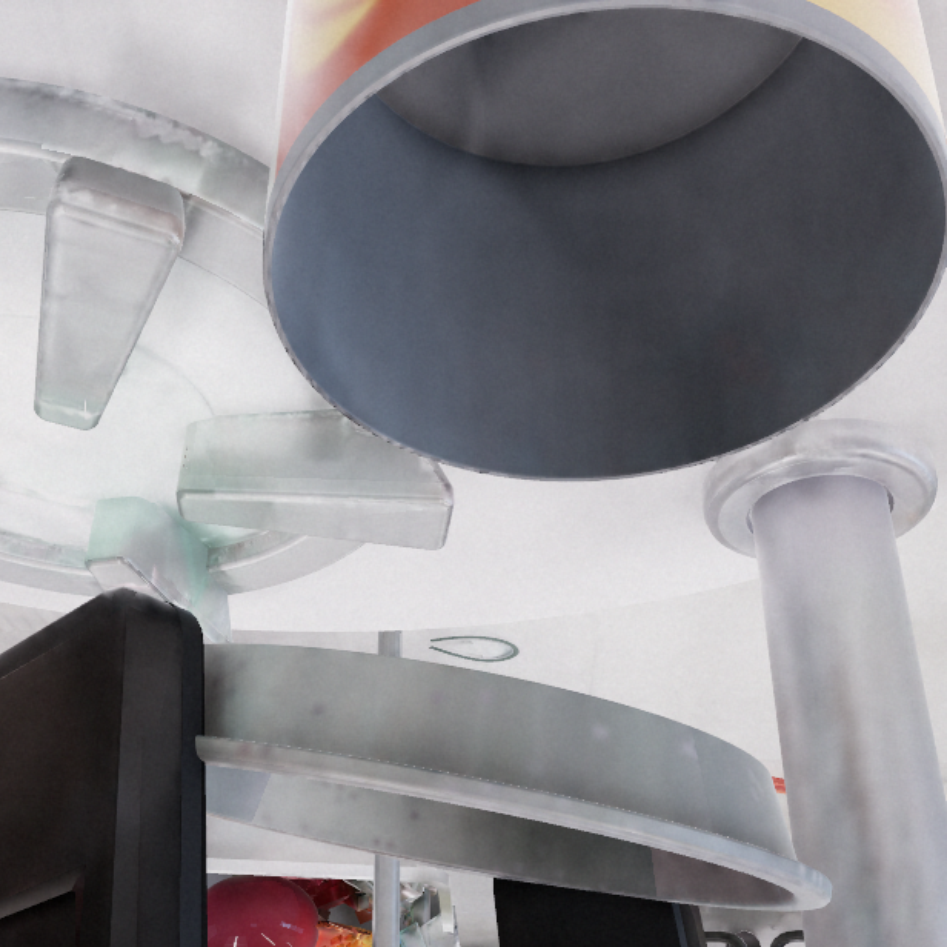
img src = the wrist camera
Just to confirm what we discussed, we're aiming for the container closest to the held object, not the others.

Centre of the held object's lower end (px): (441, 734)
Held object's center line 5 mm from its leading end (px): (431, 790)
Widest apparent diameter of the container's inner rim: 674 px
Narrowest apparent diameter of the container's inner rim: 461 px
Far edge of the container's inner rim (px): (577, 478)
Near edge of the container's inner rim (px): (613, 6)
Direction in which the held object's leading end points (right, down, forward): [0.18, -0.94, 0.27]
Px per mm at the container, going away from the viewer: 7.3
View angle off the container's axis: 48°
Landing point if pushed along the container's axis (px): (451, 383)
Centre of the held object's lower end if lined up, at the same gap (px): (607, 680)
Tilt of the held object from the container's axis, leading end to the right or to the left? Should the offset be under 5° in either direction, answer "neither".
Right
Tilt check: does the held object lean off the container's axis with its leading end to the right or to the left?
Right
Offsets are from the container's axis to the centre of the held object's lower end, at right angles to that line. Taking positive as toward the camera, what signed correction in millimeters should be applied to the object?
+12.0 mm
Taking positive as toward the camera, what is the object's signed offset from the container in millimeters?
-12.0 mm
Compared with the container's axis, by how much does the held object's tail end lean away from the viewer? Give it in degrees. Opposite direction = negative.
11
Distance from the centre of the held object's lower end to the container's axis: 18.3 mm
